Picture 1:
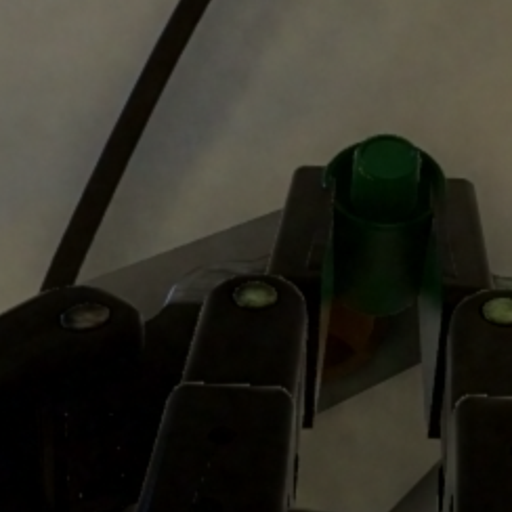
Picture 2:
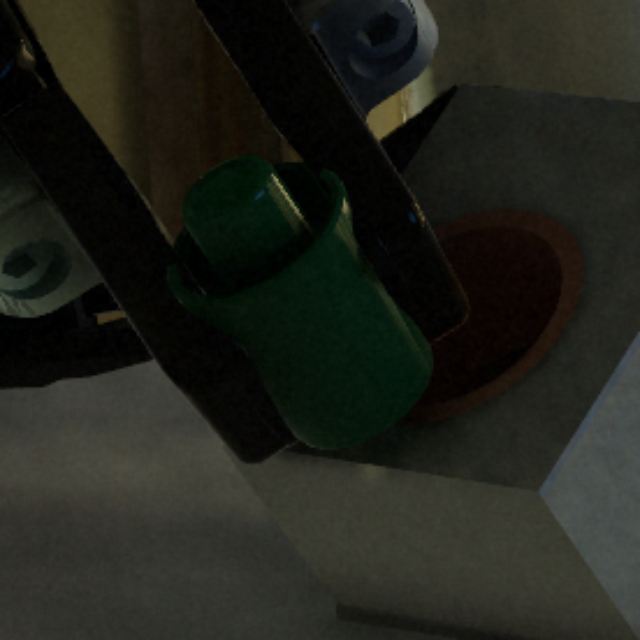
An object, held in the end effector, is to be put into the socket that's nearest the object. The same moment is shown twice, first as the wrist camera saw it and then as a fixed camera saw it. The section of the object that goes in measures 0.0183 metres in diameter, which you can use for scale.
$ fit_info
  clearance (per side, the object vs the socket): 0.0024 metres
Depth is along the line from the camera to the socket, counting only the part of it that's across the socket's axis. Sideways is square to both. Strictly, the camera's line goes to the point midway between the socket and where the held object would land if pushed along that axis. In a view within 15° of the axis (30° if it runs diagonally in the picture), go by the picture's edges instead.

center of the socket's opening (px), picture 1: x=301, y=312
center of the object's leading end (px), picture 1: x=375, y=277
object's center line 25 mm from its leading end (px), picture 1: x=386, y=167
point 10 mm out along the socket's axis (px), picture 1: x=304, y=267
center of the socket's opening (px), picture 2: x=454, y=315
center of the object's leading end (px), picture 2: x=363, y=391
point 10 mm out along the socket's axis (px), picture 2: x=408, y=247
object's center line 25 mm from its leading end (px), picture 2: x=237, y=209
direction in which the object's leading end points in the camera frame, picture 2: [0.46, 0.68, 0.57]
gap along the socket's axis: 3 mm
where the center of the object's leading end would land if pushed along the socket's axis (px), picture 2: x=377, y=411
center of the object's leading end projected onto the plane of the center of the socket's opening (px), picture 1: x=374, y=290
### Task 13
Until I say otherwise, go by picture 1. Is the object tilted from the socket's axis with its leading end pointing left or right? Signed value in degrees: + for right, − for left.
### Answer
0
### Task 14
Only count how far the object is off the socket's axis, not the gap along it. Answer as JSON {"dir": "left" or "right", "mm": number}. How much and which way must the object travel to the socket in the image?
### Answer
{"dir": "left", "mm": 11}
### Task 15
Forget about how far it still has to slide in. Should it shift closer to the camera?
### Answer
Yes
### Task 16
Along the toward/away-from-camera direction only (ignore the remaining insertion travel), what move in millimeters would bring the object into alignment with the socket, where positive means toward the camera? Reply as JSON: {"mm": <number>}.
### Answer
{"mm": 5}
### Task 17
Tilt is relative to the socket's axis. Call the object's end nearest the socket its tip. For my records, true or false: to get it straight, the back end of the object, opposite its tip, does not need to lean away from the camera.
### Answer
False
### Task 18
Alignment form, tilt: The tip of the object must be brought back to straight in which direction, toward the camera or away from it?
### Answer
The tip must be brought back 4° toward the camera.
